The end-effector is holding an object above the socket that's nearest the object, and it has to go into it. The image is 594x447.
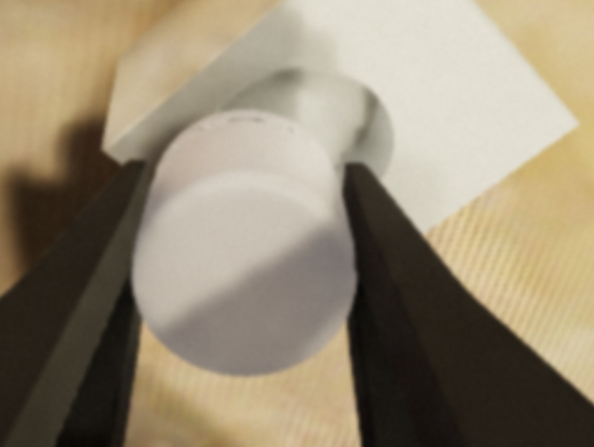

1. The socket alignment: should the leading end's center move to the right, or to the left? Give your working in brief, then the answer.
Leading end at (245, 196), socket at (298, 150)
Gap along the axis ≈ 11.9 mm
Pushed straight in, it lands at (241, 149)
Its miss has a component of 56.4 px to the left
Scale that way ≈ 5.51 px/mm
Offset = 56.4 / 5.51 = 10.2 mm
Answer: right
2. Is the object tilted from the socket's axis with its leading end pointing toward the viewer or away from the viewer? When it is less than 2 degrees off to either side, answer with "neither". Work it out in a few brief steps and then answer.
Leading end at (245, 196)
20 mm back along its center line: (244, 275)
If it were straight, that would be at (254, 299)
The difference has a component of 22.9 px toward the viewer
At about 5.42 px/mm, that's 22.9 / 5.42 = 4.2 mm
Its tail end leans asin(4.2 / 20) = 12° that way, so its leading end points away from the viewer
Answer: away
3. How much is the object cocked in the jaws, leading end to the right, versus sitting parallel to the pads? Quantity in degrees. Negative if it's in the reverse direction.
-1
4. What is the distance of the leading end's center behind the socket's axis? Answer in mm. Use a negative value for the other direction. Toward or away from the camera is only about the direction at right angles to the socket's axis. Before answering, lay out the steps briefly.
Leading end at (245, 196), socket at (298, 150)
Gap along the axis ≈ 11.9 mm
Pushed straight in, it lands at (241, 149)
Its miss has a component of 9.3 px toward the viewer
Scale that way ≈ 4.49 px/mm
Offset = 9.3 / 4.49 = 2.1 mm
Answer: -2.1
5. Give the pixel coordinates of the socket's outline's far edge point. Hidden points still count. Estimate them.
(308, 224)
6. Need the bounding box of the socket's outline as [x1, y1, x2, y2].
[201, 66, 394, 225]
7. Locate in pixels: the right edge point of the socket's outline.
(394, 135)
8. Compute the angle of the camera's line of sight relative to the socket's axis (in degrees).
39 degrees
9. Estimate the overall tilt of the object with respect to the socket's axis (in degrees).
12 degrees
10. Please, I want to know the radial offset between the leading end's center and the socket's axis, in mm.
10.4 mm
